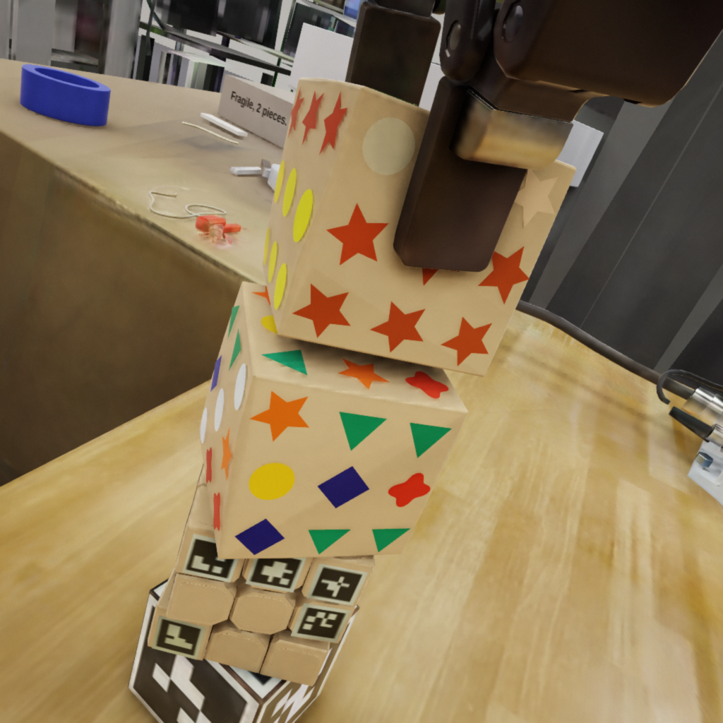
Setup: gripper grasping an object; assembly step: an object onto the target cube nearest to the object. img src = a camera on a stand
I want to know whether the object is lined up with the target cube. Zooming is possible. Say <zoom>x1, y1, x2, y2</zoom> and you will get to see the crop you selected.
<zoom>50, 0, 500, 450</zoom>
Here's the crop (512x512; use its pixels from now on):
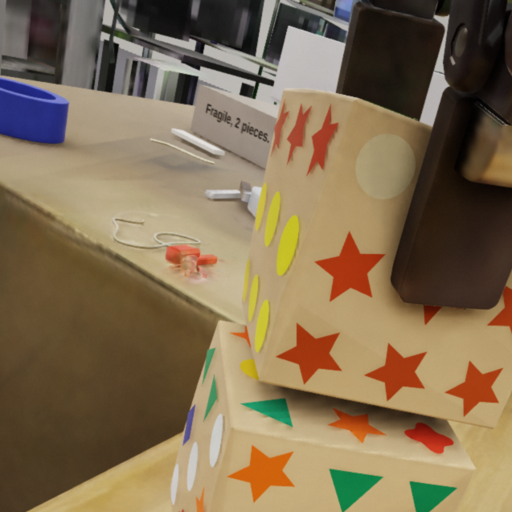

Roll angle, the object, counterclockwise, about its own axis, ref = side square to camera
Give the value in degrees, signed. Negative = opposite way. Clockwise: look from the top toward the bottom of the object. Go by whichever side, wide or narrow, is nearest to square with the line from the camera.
19

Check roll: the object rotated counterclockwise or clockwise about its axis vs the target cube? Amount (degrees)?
clockwise, 1 degree

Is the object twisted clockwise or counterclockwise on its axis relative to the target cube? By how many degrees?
clockwise, 1 degree

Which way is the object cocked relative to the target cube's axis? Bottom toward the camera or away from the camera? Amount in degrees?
toward, 4 degrees

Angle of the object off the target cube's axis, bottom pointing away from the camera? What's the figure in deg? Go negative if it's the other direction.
-4

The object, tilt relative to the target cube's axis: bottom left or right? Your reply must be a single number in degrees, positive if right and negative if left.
1

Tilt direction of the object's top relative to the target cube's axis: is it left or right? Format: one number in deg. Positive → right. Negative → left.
-1

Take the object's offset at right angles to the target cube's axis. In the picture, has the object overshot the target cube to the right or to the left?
It has overshot to the right.

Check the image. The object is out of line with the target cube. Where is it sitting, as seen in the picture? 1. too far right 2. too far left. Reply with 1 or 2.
1

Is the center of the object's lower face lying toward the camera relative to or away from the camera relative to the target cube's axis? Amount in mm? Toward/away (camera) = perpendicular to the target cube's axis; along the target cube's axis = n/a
away, 4.9 mm

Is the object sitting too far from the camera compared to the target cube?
Yes

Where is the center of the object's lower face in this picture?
[355, 363]

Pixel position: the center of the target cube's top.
[338, 384]

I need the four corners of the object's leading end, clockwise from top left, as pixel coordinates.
[238, 304], [421, 347], [495, 433], [257, 386]

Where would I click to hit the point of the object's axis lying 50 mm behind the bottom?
[422, 159]

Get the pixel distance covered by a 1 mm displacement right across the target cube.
4.1

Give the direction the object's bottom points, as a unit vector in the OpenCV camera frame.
[-0.30, 0.88, 0.36]

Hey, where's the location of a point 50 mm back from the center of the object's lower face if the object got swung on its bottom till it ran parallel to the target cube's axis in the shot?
[425, 162]

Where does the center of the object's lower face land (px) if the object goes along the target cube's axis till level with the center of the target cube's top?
[349, 379]
